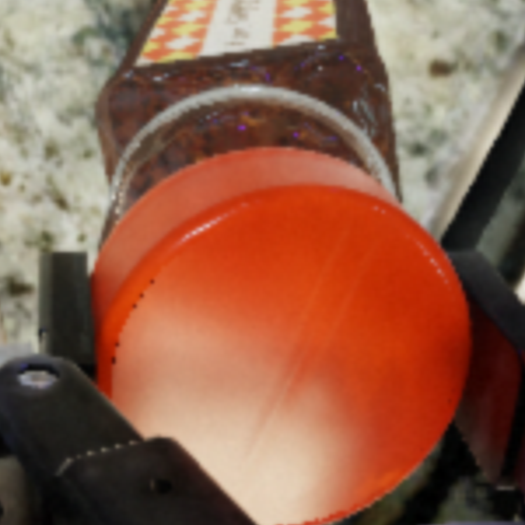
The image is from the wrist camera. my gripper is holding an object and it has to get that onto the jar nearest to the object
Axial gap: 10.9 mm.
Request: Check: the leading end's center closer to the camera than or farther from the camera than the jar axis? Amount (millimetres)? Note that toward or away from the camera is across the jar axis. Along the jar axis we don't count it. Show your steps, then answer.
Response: Leading end at (260, 317), jar at (245, 278)
Gap along the axis ≈ 10.9 mm
Pushed straight on, it lands at (263, 285)
Its miss has a component of 5.2 px farther from the camera
Scale that way ≈ 5.32 px/mm
Offset = 5.2 / 5.32 = 1.0 mm
Answer: farther, 1.0 mm
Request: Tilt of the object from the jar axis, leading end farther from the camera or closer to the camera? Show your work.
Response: Leading end at (260, 317)
20 mm back along its center line: (287, 372)
If it were straight, that would be at (253, 385)
The difference has a component of 13.9 px closer to the camera
At about 5.94 px/mm, that's 13.9 / 5.94 = 2.3 mm
Its back end leans asin(2.3 / 20) = 7° that way, so its leading end points farther from the camera
Answer: farther
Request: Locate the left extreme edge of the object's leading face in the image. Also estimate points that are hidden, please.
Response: (81, 312)
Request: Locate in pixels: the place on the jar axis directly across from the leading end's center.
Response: (241, 309)
